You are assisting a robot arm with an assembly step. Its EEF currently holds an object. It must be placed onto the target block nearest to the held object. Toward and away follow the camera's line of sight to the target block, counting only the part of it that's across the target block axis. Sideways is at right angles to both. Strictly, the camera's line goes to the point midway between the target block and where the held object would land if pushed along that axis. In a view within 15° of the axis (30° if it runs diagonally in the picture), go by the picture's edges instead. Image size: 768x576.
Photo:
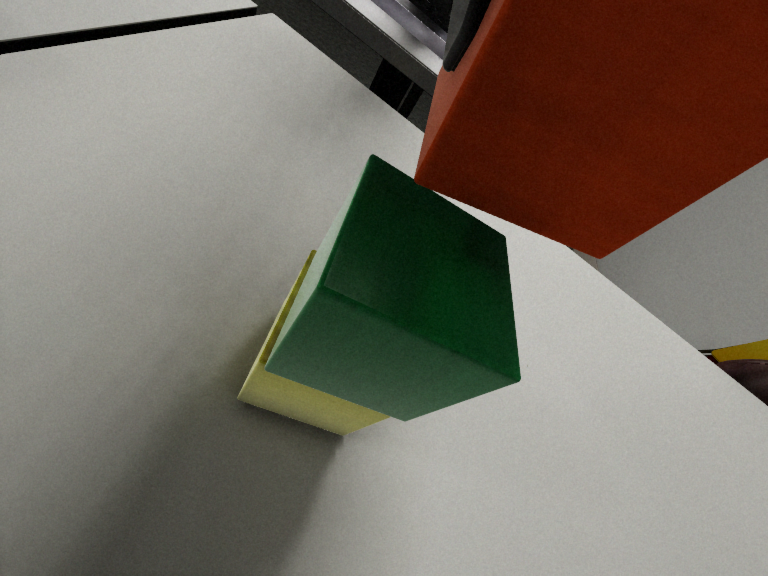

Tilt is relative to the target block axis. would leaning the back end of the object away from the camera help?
yes
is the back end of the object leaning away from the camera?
no
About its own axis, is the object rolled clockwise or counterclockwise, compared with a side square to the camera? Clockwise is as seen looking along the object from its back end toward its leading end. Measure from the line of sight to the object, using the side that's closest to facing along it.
counterclockwise
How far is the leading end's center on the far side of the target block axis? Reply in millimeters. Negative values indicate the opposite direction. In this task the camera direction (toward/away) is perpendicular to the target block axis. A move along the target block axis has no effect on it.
29
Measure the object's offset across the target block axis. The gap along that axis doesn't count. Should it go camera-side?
Yes.
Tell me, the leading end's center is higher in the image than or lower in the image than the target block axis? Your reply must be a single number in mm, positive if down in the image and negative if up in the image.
-5
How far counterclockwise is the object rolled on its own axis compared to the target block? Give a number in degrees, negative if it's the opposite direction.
1.3
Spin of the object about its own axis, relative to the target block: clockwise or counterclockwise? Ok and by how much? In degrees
counterclockwise, 1.3°
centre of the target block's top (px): (439, 254)
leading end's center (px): (509, 159)
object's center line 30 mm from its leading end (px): (609, 34)
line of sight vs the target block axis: 54.8°
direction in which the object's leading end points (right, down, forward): [-0.30, 0.46, 0.83]
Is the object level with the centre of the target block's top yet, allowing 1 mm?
no
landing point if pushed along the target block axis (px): (466, 204)
